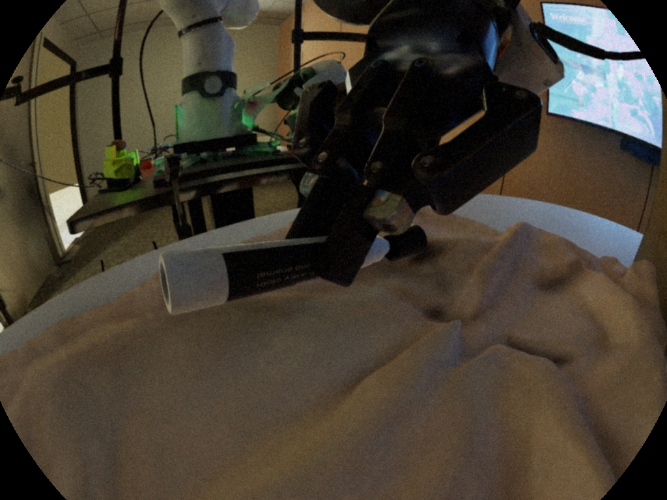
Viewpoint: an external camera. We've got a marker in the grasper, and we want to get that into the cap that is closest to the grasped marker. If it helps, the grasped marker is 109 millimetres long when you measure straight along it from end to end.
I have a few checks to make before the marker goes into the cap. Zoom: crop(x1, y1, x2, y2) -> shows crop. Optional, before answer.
crop(330, 210, 430, 310)
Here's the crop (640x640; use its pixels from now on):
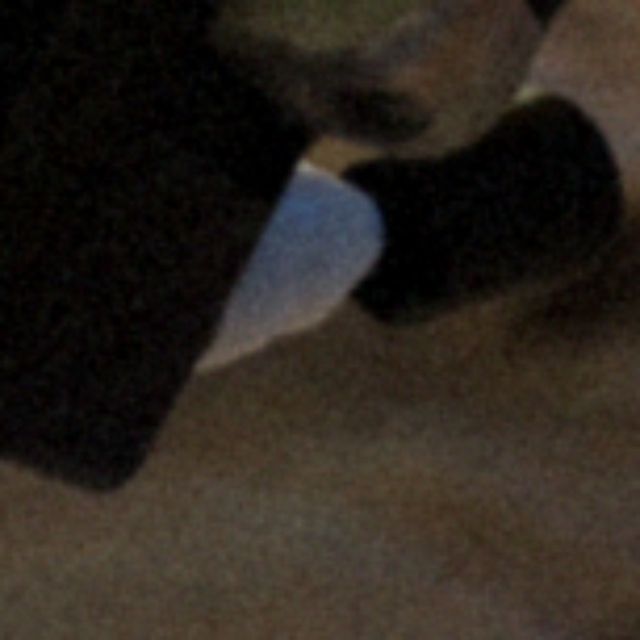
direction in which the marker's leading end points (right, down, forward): [0.68, -0.10, 0.72]
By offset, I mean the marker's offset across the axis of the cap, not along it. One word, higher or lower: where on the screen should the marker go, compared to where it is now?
lower
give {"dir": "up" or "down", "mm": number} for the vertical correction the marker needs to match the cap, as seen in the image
{"dir": "down", "mm": 2.2}
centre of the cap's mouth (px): (385, 244)
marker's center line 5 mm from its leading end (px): (312, 237)
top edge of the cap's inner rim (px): (357, 166)
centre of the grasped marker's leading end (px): (344, 232)
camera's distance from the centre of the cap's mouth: 14.5 cm
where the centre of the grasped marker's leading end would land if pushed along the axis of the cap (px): (388, 216)
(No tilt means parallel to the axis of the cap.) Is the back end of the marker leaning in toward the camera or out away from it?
toward
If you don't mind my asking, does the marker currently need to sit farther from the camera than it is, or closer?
farther
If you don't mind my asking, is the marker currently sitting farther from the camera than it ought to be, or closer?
closer
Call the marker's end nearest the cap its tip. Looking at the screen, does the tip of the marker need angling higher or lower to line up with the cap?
Higher
